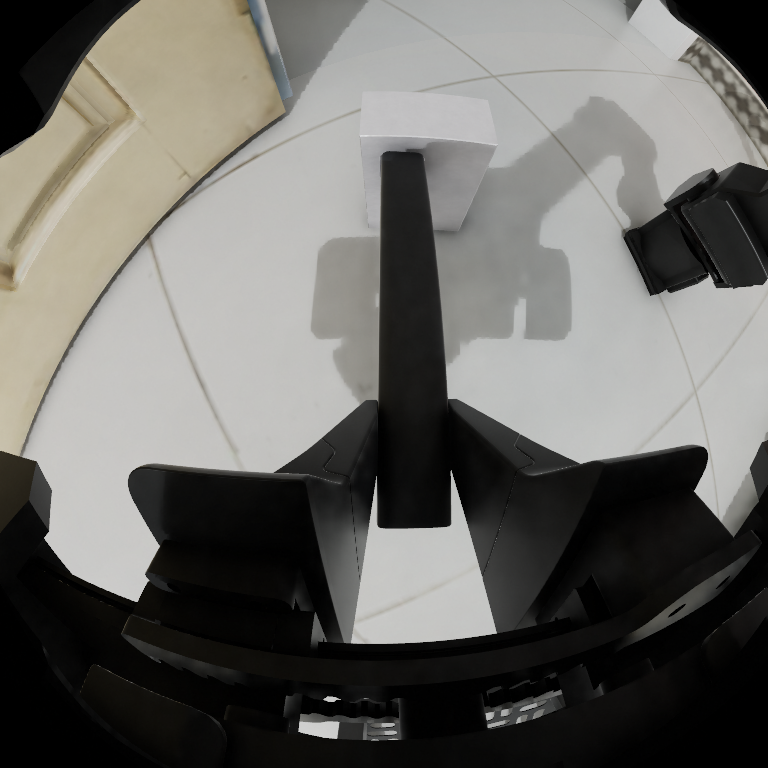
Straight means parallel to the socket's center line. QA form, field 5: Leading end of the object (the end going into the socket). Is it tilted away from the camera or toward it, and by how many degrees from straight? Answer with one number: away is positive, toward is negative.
17°
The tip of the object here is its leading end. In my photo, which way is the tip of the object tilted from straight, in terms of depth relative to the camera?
Away from the camera
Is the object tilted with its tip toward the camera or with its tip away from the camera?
It's tilted 17° with its tip away from the camera.
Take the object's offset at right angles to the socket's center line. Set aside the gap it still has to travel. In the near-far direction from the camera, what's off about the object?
It's too near the camera.
